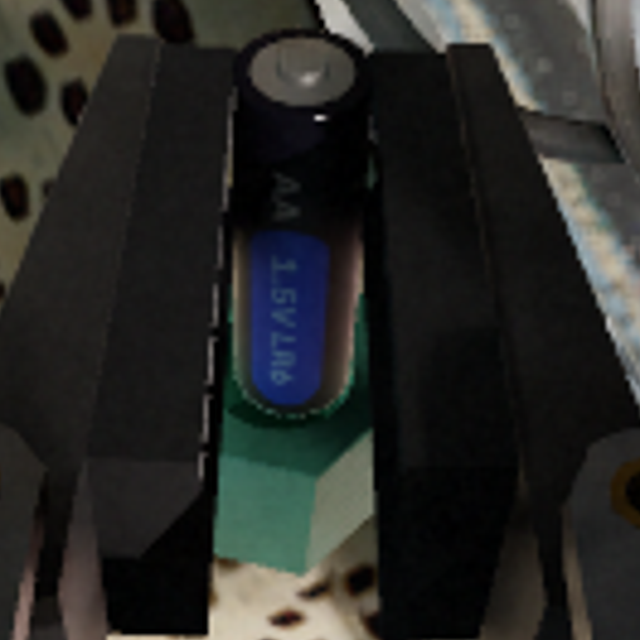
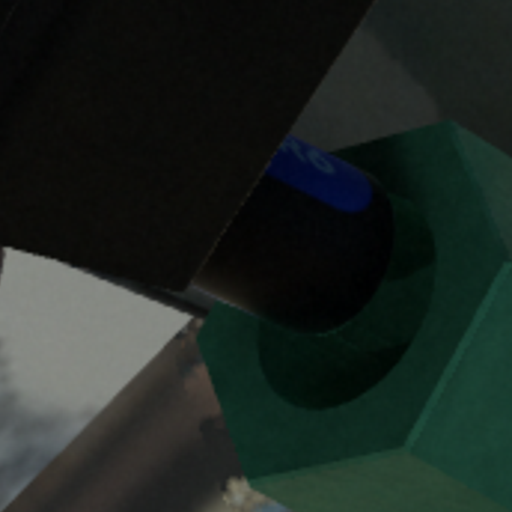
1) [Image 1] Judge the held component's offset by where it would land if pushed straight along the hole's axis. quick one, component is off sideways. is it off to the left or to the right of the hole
to the right
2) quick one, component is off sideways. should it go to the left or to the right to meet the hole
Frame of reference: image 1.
to the left
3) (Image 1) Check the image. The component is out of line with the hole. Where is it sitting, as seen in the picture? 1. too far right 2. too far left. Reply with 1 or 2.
1
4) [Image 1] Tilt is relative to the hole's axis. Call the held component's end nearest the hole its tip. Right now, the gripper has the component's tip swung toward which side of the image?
Right
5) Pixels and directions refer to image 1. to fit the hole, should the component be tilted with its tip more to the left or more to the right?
left
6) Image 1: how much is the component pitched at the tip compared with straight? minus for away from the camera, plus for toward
+3°
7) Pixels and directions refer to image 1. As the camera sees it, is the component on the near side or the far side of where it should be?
the near side
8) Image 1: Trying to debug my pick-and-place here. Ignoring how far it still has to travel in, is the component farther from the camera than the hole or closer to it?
Closer
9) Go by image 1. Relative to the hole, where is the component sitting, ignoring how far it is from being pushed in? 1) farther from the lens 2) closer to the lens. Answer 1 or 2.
2
